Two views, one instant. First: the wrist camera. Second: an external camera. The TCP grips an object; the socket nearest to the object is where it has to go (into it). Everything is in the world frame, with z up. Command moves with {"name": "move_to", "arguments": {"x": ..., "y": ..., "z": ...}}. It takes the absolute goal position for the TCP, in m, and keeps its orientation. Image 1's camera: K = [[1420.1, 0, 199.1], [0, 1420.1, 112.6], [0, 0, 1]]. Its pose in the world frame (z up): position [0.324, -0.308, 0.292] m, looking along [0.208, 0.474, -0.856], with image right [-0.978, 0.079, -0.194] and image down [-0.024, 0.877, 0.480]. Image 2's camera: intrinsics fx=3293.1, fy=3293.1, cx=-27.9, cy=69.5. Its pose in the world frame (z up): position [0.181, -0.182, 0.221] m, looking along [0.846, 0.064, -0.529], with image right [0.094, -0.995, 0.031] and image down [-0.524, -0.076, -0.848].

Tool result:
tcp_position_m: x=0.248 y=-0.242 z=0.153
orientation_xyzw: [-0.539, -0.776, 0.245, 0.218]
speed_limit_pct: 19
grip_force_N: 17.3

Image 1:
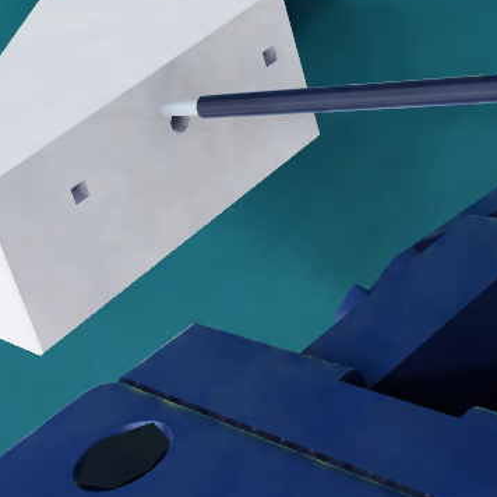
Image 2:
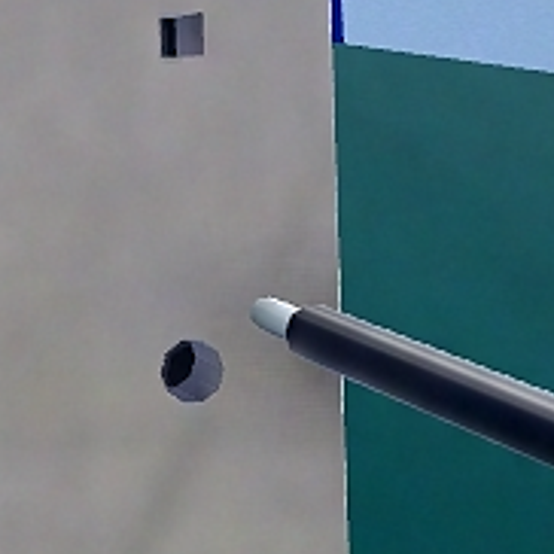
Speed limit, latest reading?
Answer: 19%

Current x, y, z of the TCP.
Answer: x=0.248 y=-0.242 z=0.153
